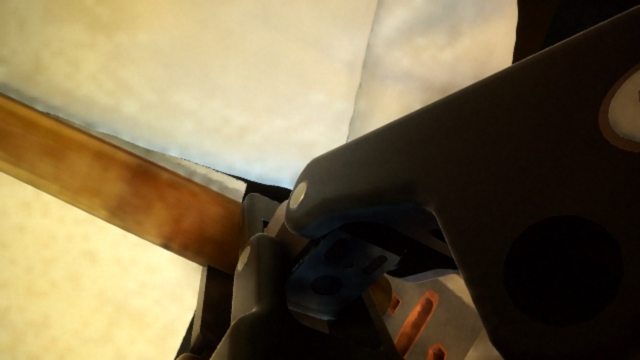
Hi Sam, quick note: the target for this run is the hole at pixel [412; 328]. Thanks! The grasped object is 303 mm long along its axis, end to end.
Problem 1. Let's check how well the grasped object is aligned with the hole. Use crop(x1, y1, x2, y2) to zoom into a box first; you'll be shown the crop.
crop(90, 0, 450, 360)
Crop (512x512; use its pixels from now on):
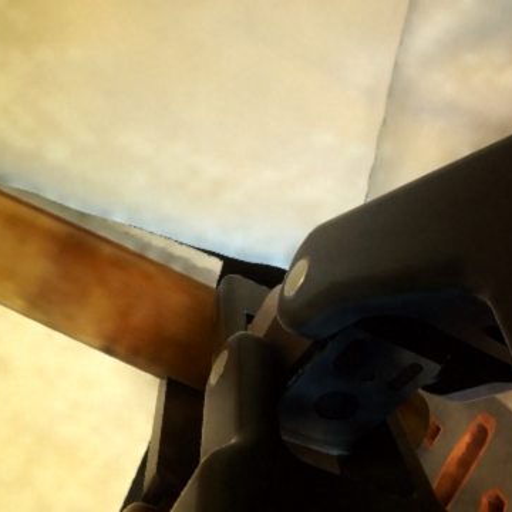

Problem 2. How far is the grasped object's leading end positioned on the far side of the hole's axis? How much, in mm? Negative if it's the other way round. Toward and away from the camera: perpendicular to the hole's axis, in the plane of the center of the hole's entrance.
+6.9

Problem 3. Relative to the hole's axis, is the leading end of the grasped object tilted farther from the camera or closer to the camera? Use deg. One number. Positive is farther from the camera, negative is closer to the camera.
-0.3

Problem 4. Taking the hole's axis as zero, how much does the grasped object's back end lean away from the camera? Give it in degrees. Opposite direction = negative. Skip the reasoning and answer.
+0.3

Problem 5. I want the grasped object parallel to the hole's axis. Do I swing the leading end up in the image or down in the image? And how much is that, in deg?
up, 0.6 degrees

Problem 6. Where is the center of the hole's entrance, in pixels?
[458, 466]

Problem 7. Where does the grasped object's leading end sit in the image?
[415, 438]

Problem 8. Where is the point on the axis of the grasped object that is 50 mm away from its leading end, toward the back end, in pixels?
[238, 356]

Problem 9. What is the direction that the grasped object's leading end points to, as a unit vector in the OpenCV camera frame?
[0.84, 0.46, 0.27]

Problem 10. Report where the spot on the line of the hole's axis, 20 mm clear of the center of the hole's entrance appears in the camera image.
[391, 437]

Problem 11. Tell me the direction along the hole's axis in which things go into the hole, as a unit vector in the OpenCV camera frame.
[0.85, 0.45, 0.28]

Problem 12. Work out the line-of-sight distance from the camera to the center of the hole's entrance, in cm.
13.7 cm

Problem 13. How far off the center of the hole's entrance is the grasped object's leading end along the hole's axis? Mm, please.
9.3 mm

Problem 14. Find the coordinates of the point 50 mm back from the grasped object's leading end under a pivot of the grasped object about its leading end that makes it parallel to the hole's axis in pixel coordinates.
[238, 359]

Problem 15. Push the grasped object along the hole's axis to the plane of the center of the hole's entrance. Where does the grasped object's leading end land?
[444, 451]
